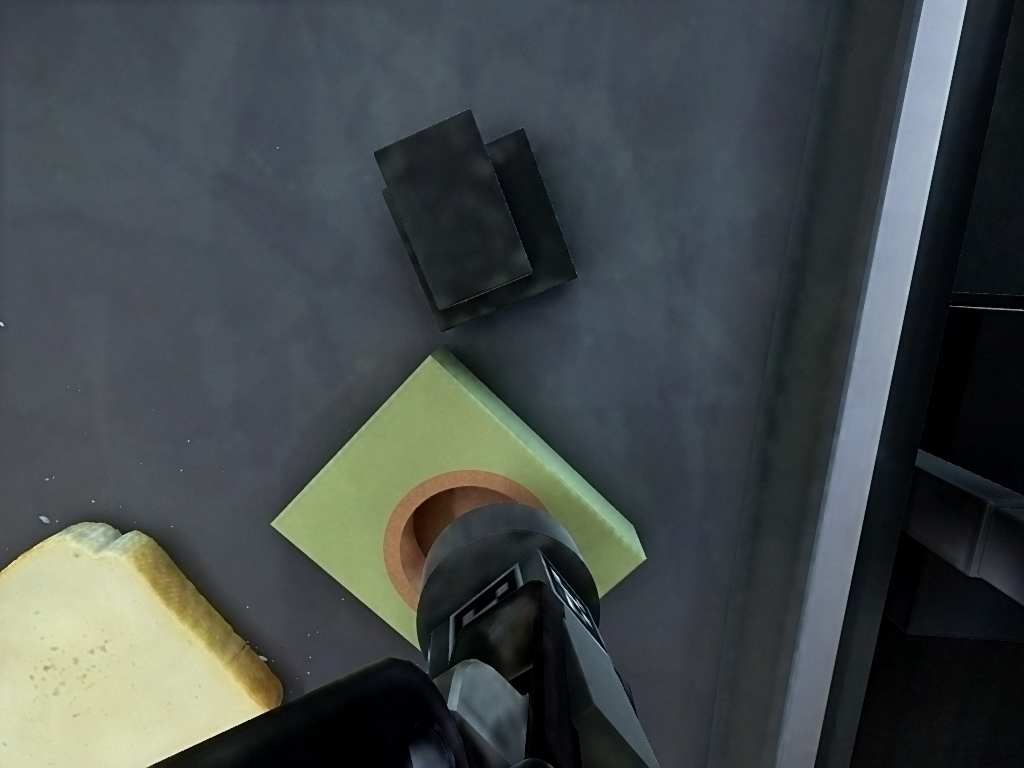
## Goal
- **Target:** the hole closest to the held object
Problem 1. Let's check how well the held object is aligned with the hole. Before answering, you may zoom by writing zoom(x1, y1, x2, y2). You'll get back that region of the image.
zoom(290, 288, 770, 768)
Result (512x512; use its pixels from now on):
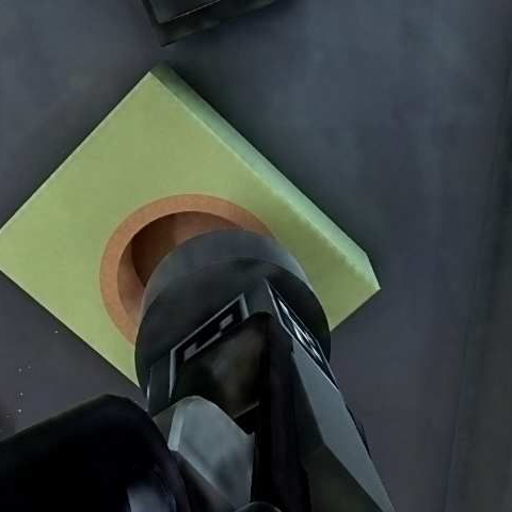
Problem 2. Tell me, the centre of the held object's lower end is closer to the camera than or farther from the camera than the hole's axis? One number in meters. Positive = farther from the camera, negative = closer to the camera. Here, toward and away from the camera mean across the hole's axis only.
-0.007
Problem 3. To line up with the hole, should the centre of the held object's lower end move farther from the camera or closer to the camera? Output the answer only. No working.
farther
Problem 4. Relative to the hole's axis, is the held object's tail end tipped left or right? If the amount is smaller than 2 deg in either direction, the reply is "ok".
right
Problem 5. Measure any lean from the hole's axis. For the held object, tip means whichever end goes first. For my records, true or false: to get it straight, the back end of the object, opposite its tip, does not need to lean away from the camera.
False
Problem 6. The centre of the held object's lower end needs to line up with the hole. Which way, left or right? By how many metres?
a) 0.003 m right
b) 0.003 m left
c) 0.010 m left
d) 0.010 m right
c
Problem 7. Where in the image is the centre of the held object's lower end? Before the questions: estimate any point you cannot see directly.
(227, 310)
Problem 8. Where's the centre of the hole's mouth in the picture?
(193, 283)
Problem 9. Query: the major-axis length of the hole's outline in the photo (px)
155
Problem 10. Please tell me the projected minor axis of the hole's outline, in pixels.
139
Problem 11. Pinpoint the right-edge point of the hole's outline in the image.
(270, 295)
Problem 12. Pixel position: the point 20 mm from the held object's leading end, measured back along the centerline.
(235, 357)
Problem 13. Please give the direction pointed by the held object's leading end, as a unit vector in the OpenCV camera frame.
[-0.11, -0.10, 0.99]
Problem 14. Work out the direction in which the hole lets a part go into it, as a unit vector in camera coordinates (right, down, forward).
[0.04, -0.21, 0.98]
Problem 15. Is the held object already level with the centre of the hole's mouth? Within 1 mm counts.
no
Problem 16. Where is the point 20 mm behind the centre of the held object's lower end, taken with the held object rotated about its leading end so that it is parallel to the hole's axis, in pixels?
(222, 366)
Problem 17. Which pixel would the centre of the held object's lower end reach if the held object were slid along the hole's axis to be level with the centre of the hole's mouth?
(231, 267)
